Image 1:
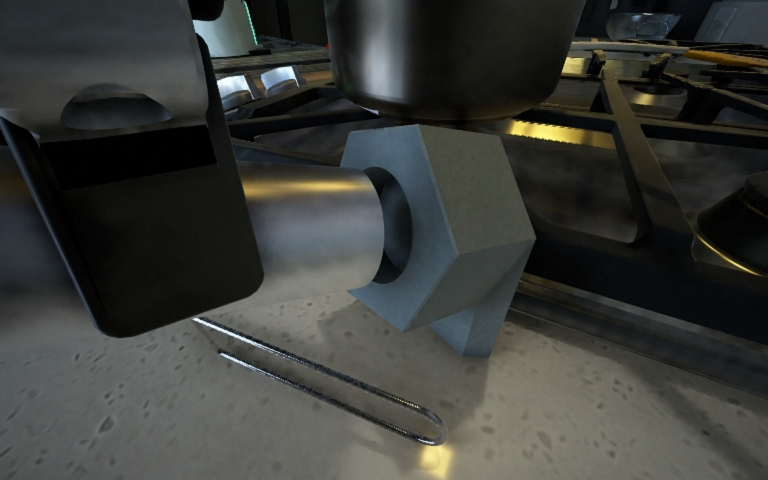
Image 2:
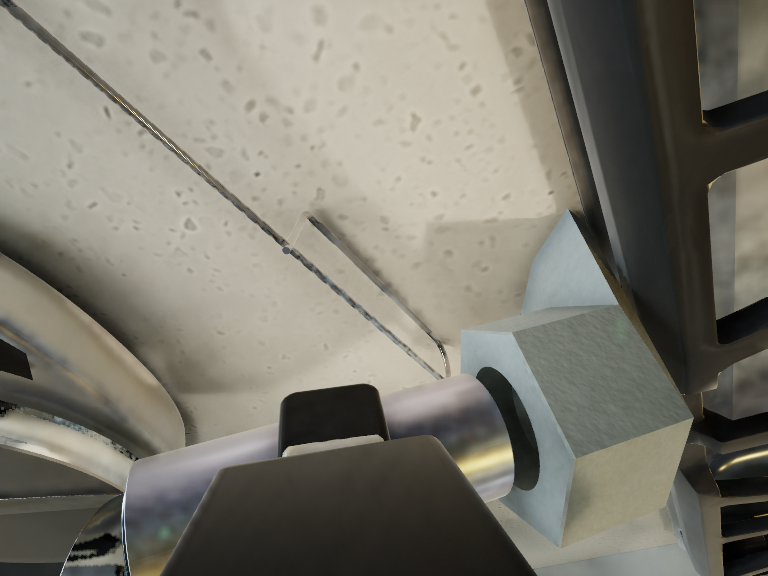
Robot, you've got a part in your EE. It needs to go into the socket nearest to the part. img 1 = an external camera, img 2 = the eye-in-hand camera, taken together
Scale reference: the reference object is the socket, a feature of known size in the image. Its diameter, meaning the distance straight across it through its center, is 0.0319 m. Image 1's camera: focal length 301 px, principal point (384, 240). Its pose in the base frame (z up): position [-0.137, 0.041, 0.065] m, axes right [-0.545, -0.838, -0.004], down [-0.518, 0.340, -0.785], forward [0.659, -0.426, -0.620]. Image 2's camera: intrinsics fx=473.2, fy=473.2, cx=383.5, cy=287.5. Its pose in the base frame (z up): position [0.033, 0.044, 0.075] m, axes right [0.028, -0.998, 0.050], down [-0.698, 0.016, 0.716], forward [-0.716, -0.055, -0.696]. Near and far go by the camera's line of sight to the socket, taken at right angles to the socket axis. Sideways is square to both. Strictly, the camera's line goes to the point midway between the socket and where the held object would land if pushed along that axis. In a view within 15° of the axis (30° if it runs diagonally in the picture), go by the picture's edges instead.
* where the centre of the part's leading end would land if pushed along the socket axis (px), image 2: (503, 425)
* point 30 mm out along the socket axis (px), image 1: (259, 238)
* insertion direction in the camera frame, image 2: [0.95, -0.21, 0.24]
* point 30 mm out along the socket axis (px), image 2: (394, 461)
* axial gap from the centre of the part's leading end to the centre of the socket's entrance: 6.7 mm
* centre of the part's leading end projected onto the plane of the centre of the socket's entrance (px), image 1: (373, 226)

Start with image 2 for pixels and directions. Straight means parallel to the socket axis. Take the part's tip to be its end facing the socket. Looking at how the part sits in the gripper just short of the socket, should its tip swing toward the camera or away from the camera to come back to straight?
Its tip should swing 3° toward the camera.

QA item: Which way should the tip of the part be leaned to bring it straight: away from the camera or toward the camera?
The tip should be leaned 3° toward the camera.
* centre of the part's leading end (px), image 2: (480, 433)
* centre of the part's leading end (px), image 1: (351, 228)

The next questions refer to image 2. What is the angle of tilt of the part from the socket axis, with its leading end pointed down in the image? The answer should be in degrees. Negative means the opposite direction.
0
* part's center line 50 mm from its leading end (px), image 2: (284, 493)
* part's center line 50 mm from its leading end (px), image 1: (90, 244)
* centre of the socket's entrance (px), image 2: (503, 426)
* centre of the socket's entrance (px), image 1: (373, 226)

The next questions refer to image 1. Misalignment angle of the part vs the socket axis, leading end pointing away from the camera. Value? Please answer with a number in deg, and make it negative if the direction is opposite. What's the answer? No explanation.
-2

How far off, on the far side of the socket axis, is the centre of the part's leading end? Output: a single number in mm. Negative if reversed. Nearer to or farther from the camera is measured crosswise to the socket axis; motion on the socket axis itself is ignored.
0.4
